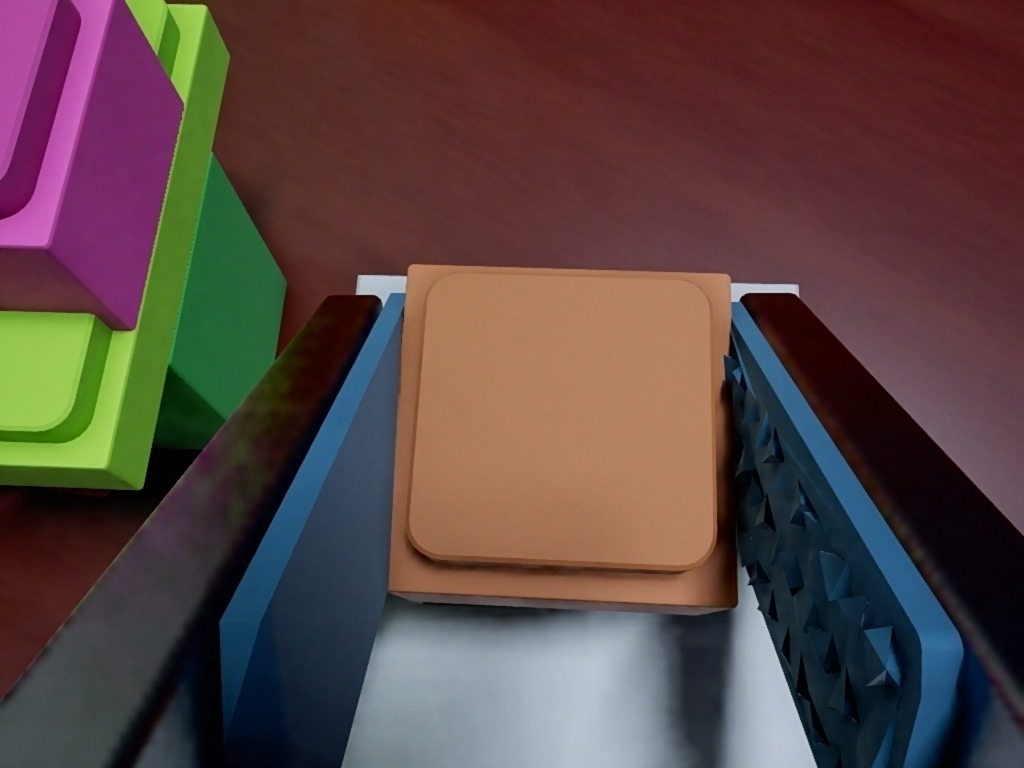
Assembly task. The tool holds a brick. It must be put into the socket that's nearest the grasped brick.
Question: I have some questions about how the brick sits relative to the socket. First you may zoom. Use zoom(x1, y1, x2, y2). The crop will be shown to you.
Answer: zoom(250, 138, 880, 768)
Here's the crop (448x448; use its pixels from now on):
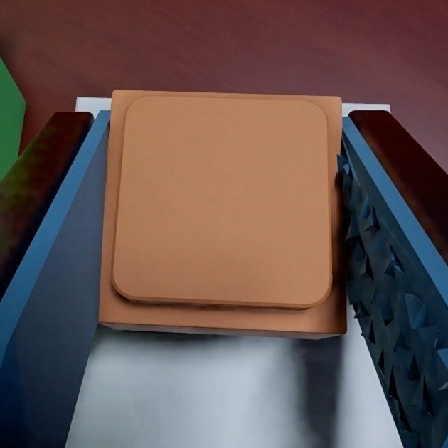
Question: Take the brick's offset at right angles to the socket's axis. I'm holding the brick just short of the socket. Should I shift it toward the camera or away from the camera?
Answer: I should shift it away from the camera.
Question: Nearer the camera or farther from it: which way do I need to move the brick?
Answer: Farther from it.
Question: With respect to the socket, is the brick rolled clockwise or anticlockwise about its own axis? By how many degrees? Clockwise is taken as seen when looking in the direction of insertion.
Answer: Clockwise, 1°
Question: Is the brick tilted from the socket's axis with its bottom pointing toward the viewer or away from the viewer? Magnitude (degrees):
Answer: Away, 5°
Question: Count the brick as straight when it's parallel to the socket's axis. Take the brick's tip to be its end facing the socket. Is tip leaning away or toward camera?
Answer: away
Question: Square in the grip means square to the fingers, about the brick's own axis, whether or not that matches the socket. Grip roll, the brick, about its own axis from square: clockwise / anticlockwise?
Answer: Clockwise
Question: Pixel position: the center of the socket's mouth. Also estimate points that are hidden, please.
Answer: x=221, y=230
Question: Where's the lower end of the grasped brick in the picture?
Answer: x=220, y=232
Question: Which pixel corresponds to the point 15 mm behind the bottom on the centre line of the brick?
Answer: x=221, y=211
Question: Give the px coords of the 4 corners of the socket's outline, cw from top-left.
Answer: x=127, y=135, x=319, y=140, x=328, y=338, x=111, y=330
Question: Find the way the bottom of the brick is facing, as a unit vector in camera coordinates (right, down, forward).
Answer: [0.04, 0.29, 0.96]
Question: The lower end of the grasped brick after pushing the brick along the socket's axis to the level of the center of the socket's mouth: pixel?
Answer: x=219, y=243
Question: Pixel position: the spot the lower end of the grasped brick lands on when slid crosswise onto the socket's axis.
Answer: x=222, y=219
